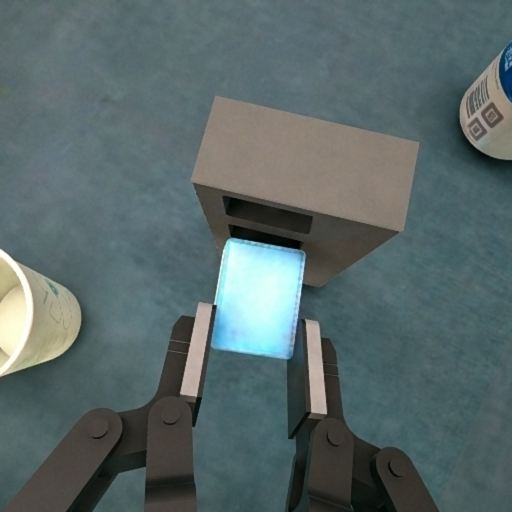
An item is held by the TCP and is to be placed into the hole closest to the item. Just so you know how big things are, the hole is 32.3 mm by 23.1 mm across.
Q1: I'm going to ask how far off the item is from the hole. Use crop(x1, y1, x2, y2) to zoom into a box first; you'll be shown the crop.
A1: crop(170, 150, 360, 340)
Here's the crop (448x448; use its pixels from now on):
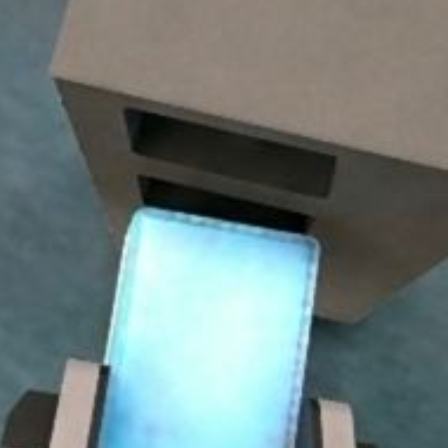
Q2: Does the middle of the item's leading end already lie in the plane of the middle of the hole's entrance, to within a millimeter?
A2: no
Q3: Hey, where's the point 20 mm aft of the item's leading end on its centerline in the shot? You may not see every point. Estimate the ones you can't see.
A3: x=203, y=344
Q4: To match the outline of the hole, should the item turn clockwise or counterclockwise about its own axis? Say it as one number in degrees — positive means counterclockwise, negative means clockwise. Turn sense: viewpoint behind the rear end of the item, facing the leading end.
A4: +8
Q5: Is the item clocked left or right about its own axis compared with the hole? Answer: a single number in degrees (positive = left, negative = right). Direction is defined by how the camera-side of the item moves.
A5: -8
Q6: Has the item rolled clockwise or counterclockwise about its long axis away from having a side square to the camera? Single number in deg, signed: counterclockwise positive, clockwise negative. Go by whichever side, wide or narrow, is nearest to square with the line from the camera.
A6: -8
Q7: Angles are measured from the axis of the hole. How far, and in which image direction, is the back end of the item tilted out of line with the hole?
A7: 5° to the right
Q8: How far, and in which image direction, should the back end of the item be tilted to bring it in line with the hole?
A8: 5° to the left
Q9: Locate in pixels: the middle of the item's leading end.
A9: x=219, y=232
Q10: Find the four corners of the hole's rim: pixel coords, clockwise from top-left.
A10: x=136, y=173, x=316, y=216, x=301, y=243, x=142, y=204
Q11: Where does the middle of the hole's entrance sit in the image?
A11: x=224, y=210
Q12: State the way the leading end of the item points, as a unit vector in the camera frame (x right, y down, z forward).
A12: [0.15, -0.97, 0.19]
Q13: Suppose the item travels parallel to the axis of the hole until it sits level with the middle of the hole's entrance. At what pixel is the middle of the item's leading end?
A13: x=227, y=200
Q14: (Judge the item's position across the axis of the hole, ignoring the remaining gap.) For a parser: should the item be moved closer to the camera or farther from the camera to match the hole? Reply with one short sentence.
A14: It should be moved farther from the camera.
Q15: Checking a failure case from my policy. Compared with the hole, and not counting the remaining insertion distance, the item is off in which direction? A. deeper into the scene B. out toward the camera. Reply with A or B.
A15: B
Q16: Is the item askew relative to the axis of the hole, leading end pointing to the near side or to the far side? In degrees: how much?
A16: 0 degrees
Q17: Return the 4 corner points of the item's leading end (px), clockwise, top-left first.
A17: x=137, y=202, x=322, y=236, x=290, y=258, x=127, y=229
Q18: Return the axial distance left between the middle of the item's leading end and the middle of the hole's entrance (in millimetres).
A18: 6.1 mm
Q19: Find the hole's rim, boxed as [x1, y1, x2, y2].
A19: [136, 173, 316, 243]
